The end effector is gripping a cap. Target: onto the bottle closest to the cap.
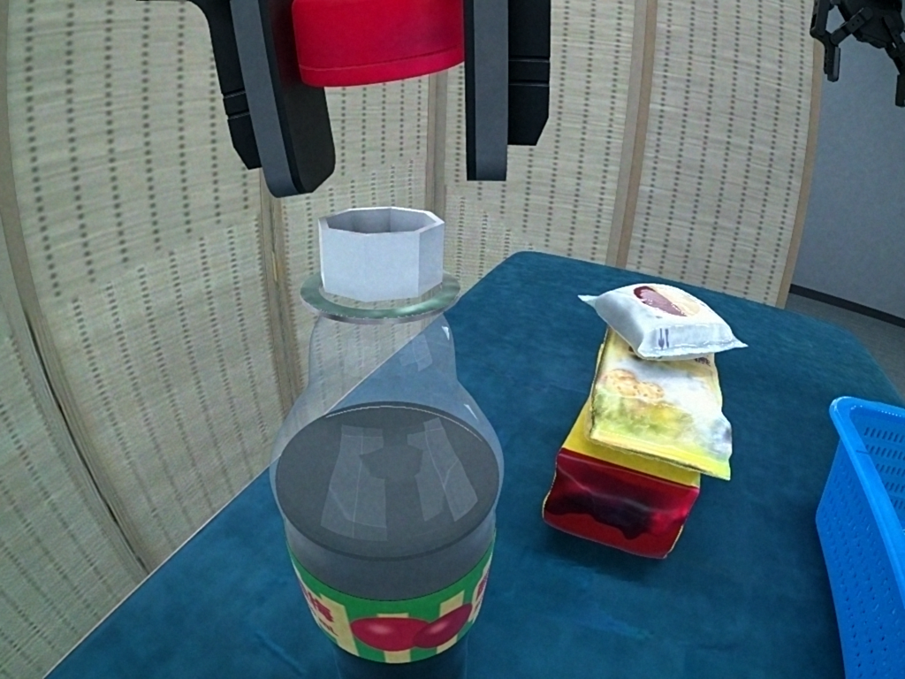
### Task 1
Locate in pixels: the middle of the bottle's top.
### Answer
(379, 219)

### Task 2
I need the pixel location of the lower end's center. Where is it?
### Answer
(385, 62)

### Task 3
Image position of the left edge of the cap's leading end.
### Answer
(303, 77)

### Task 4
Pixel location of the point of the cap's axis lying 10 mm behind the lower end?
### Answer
(378, 11)

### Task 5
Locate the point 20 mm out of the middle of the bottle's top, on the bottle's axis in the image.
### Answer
(380, 117)

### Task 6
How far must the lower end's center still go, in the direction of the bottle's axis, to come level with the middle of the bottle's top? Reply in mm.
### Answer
30.5 mm

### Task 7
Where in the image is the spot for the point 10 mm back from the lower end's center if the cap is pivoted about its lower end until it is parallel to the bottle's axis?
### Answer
(387, 11)

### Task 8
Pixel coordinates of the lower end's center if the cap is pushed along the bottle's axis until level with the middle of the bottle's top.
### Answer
(382, 219)

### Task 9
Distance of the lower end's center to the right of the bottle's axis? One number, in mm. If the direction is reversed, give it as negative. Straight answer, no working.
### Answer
0.4

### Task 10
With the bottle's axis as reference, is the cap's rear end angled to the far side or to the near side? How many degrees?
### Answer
19° to the near side

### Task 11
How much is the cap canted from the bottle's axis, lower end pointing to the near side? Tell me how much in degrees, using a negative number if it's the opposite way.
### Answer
-19
